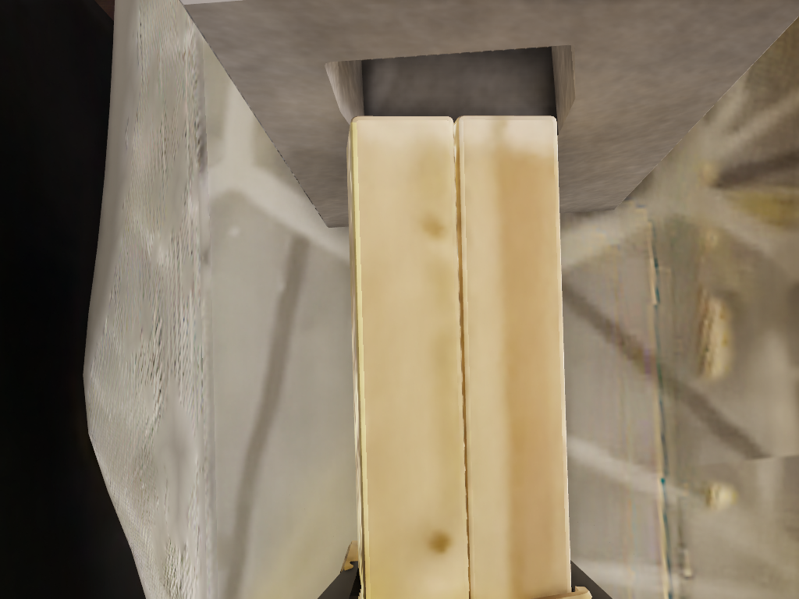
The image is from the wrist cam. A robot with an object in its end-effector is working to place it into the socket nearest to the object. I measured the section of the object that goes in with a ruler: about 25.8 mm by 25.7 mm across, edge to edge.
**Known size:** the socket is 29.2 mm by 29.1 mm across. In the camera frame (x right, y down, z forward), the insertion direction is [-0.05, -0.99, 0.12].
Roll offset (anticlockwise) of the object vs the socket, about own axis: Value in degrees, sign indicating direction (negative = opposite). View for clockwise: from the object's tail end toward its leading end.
-8
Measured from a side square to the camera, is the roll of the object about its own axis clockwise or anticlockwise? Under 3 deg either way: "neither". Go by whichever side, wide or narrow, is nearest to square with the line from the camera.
clockwise
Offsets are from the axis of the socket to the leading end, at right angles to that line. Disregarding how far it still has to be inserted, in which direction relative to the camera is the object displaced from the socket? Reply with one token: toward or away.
away
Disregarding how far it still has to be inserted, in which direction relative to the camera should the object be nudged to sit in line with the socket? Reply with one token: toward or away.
toward
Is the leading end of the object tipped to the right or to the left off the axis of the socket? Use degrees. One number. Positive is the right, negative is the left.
+2
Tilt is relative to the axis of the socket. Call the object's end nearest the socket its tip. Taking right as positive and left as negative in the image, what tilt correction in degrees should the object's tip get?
-2°
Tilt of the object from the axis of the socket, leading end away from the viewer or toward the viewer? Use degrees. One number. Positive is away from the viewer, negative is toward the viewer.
-4
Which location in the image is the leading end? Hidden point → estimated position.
[447, 142]
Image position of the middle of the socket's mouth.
[457, 103]
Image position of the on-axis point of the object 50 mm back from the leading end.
[459, 538]
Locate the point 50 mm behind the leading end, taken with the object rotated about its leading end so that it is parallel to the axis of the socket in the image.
[472, 545]
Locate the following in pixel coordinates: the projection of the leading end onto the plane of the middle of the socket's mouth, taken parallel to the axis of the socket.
[445, 115]
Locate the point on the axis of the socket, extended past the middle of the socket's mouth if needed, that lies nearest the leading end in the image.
[459, 131]
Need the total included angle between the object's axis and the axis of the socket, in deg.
5 deg
